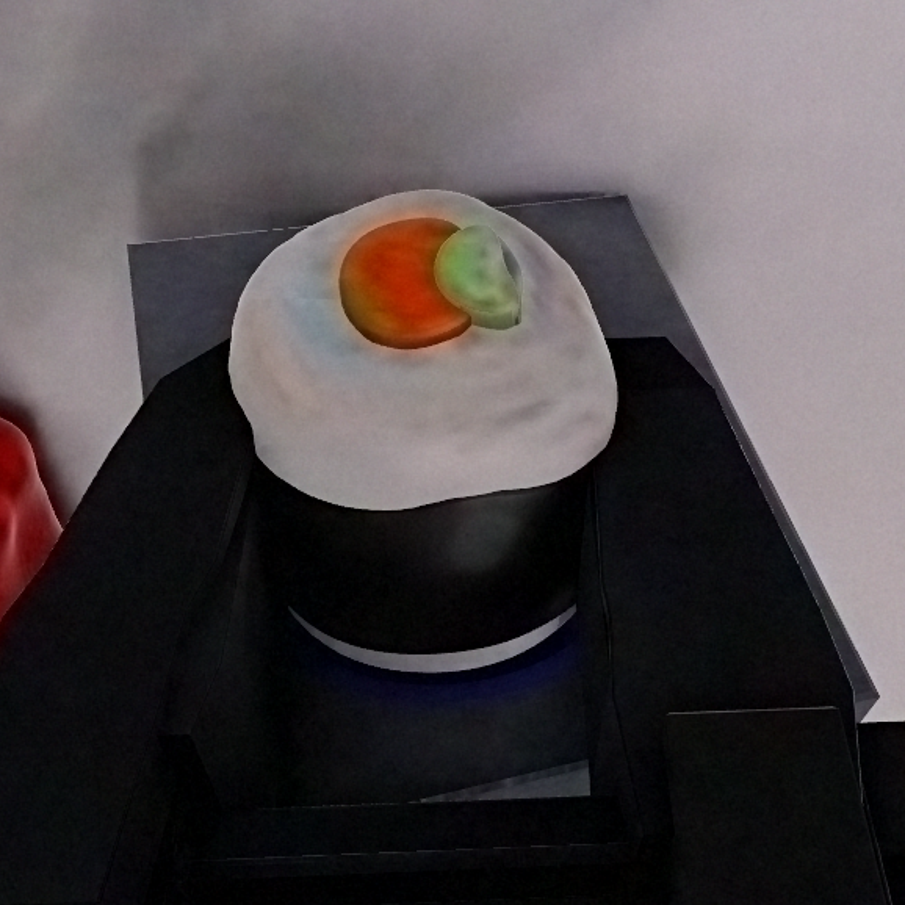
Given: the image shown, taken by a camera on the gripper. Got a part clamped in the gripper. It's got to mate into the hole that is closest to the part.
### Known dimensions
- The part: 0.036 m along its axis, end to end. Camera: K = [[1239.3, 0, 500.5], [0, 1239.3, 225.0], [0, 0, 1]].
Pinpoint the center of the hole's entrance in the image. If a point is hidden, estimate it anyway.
[433, 528]
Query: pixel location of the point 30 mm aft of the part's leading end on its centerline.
[426, 336]
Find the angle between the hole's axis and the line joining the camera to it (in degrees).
32 degrees
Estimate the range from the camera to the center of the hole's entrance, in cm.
13.6 cm
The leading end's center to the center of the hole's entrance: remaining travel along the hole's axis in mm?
2.5 mm
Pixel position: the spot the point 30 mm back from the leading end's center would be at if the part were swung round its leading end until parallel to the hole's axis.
[470, 346]
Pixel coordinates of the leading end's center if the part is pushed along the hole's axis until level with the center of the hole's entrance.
[433, 545]
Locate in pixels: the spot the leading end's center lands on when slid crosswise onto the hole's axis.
[436, 515]
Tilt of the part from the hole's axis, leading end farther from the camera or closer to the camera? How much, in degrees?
Closer, 1 degree
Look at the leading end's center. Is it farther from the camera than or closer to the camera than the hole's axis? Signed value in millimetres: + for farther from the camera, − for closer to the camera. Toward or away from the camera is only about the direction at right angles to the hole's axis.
-2.0
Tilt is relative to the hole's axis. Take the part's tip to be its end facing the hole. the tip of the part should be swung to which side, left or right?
left
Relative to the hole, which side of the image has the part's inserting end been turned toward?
Right
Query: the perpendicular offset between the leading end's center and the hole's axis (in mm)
2.0 mm
